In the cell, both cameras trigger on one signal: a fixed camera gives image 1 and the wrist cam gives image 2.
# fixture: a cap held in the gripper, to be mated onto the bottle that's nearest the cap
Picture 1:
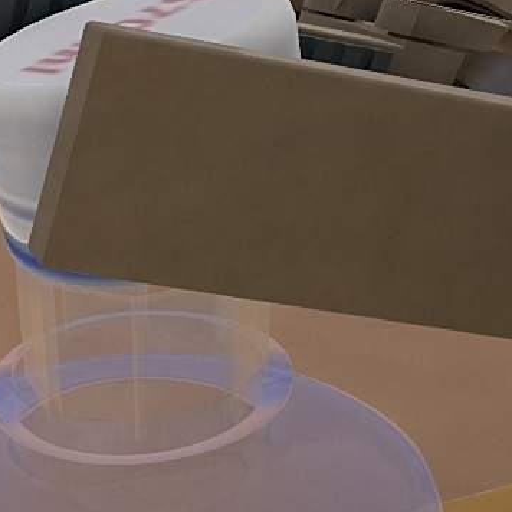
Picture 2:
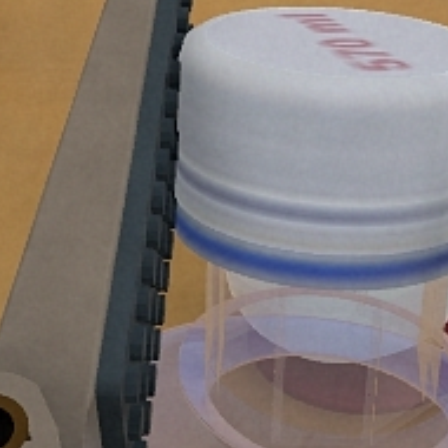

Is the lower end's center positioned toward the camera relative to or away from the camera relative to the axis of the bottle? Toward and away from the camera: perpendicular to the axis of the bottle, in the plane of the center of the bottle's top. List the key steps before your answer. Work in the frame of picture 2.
Picture 2: lower end at (330, 226), bottle at (328, 246)
Picture 1: lower end at (155, 209), bottle at (139, 244)
Let g be the gap along the axis, d the offset away from picture 2's camera, and s the offset to the right in picture 2
s ≈ 0.1 mm
In picture 2 it looks 2.2 mm out along the axis: 0.84 g + 0.54 d = 2.2
In picture 1 it looks 1.9 mm across the axis (right is positive): -0.95 d - 0.32 s = 1.9
Solving: g = 3.9 mm, d = -2.0 mm
Answer: toward
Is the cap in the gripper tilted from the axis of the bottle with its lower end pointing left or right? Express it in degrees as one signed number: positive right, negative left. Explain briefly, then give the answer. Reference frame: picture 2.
Lower end at (330, 226)
20 mm back along its center line: (342, 48)
If it were straight, that would be at (341, 58)
The difference has a component of 0.3 px right
At about 9.76 px/mm, that's 0.3 / 9.76 = 0.0 mm
Its upper end leans asin(0.0 / 20) = 0° that way
Answer: 0
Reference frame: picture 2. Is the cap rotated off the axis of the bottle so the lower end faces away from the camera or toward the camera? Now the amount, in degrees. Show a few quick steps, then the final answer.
If it were straight, the cap would be seen about 59° from end-on
It's seen about 68° from end-on
Its upper end leans 68 - 59 = 9° away from the camera, so its lower end points toward the camera
Answer: toward, 9°
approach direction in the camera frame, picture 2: [-0.09, 0.87, 0.49]
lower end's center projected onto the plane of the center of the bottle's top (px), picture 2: (328, 256)
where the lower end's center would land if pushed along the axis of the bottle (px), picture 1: (156, 241)
